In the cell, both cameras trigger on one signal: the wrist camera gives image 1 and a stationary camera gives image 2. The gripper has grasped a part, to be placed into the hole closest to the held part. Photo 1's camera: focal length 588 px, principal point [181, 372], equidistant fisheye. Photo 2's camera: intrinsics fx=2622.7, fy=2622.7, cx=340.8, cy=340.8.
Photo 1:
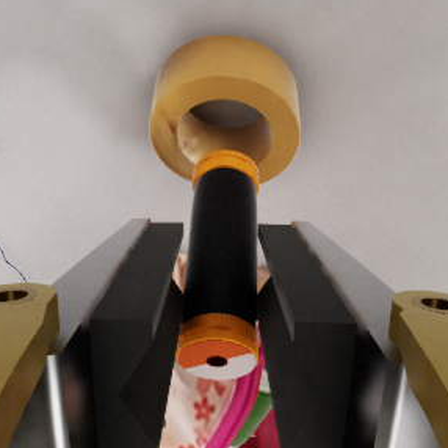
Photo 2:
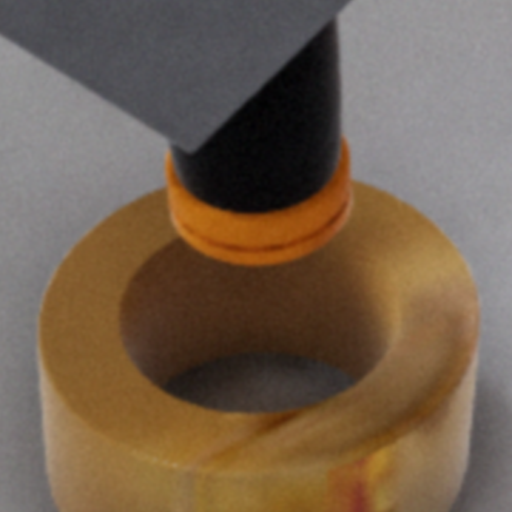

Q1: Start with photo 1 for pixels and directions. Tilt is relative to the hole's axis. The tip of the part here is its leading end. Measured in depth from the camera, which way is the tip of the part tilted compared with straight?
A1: Away from the camera

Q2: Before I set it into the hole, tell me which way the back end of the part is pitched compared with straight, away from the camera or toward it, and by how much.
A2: Toward the camera by 4°

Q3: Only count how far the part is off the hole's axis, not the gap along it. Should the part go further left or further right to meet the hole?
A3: left

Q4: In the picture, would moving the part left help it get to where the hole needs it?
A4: Yes
